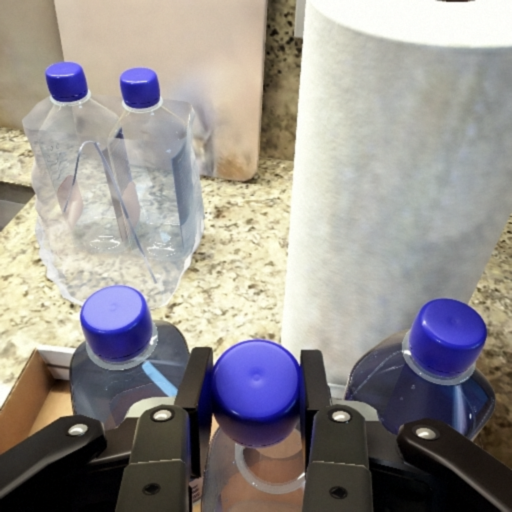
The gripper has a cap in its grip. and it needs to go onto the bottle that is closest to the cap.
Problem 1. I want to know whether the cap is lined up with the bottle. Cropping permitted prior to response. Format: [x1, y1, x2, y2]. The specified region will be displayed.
[170, 310, 370, 510]
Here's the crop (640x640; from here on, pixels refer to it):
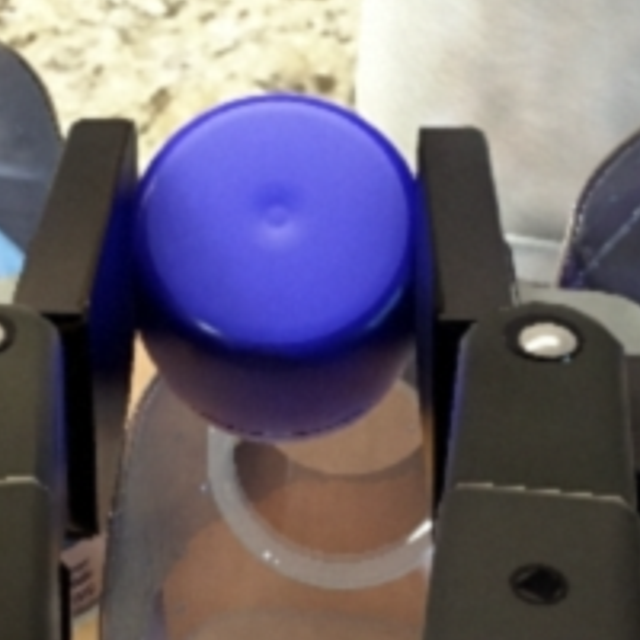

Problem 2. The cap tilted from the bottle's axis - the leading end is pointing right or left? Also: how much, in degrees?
Right, 1.0°

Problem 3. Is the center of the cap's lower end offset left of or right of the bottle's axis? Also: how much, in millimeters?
Left, 7.7 mm

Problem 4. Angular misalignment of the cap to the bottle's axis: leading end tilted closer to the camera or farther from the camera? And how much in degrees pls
Farther, 5.9°

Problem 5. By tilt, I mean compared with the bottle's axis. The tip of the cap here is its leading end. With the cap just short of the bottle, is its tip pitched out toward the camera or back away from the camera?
Back away from the camera

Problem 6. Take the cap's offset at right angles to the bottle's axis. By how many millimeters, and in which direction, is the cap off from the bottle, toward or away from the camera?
2.8 mm toward the camera

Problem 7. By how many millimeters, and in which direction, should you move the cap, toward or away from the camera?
2.8 mm away from the camera
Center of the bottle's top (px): (346, 378)
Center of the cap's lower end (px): (280, 308)
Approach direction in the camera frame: [-0.01, 0.71, 0.70]
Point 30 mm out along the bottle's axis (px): (357, 241)
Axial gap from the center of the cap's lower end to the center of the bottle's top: 20.4 mm
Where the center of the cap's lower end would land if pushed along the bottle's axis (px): (278, 397)
